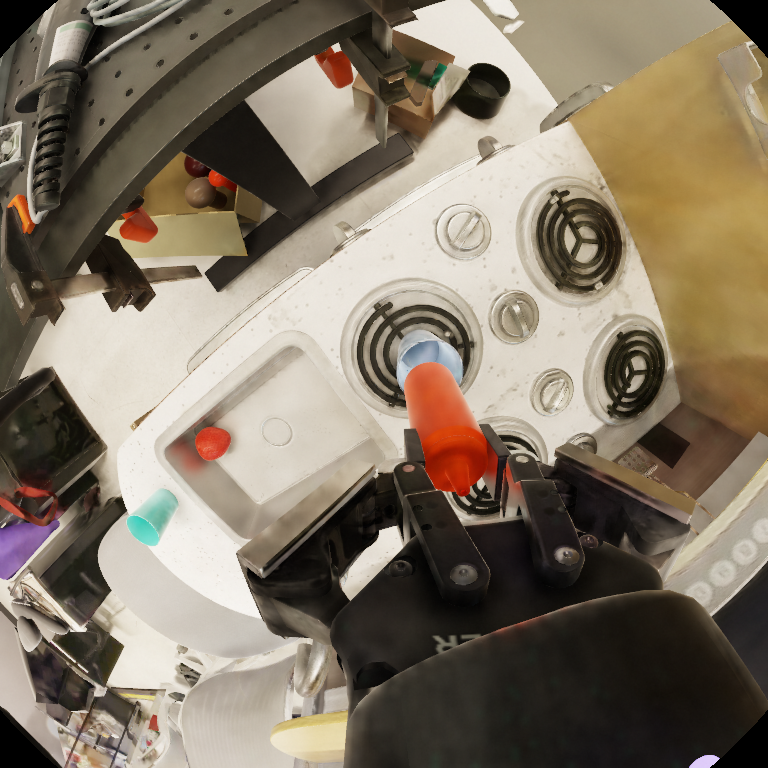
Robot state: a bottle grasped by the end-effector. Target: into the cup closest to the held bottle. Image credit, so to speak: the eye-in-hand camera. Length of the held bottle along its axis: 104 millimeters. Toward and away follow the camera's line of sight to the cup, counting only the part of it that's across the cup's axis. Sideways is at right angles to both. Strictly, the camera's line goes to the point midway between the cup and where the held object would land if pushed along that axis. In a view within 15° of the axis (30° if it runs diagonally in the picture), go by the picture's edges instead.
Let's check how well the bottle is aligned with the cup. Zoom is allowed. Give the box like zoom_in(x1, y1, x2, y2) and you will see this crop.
zoom_in(330, 250, 560, 480)
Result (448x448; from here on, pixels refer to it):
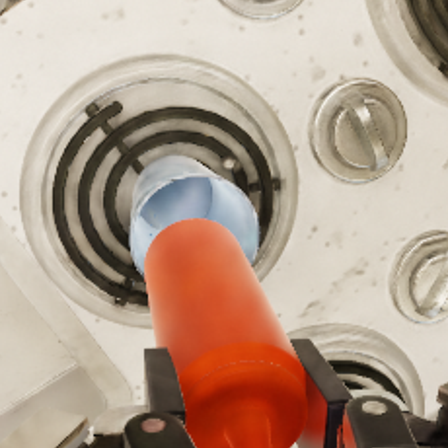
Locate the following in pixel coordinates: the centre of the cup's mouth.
(195, 238)
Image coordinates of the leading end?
(193, 263)
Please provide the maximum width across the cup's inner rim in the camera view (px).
125
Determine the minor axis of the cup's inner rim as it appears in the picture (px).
119
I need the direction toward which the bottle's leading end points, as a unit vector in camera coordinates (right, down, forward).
[-0.02, -0.40, 0.92]
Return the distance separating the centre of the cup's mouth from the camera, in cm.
24.7 cm
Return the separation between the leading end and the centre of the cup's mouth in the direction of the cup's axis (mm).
21.5
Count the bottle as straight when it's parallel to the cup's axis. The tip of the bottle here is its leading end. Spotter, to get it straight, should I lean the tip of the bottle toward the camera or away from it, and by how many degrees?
Away from the camera, 4.3°
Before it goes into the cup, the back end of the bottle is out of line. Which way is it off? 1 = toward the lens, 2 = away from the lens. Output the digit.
2
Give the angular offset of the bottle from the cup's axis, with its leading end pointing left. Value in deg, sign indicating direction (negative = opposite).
-3.6
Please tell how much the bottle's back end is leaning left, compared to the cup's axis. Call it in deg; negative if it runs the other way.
3.6
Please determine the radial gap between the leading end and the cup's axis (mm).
4.9
